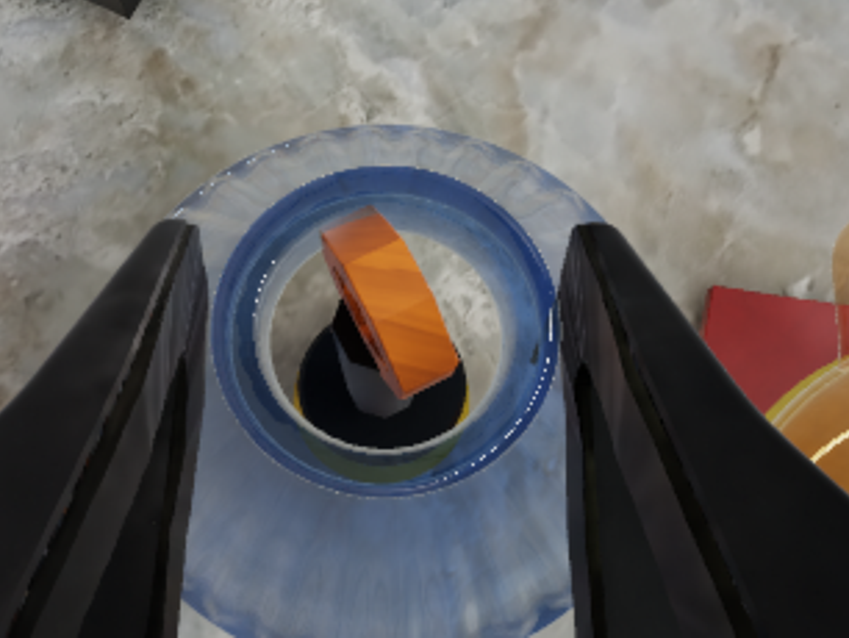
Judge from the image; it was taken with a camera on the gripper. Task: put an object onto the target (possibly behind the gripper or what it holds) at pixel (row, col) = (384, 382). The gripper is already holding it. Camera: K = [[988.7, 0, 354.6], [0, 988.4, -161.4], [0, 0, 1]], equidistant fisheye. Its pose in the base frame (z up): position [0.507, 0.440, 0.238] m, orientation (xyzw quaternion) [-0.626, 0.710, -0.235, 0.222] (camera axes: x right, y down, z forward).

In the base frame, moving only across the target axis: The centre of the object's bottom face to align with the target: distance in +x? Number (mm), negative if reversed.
2.4

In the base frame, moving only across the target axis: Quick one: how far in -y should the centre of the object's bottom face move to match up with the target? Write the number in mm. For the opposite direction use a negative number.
0.1

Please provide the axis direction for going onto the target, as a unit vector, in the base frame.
[0.00, 0.00, -1.00]

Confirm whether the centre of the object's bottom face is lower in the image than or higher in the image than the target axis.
Lower

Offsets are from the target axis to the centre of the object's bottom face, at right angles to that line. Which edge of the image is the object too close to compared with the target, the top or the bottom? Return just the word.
bottom

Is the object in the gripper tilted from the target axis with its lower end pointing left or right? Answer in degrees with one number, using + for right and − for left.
0.3

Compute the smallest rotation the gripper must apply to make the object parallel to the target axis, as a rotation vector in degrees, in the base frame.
[0, 1, 0]

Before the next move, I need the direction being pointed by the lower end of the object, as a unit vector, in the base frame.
[0.02, -0.01, -1.00]

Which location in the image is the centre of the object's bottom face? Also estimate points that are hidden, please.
[383, 394]

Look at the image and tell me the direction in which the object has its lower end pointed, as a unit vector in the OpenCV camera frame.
[0.02, 0.60, 0.80]

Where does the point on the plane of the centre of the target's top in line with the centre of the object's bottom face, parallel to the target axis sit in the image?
[383, 398]

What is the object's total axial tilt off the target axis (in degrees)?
1.0
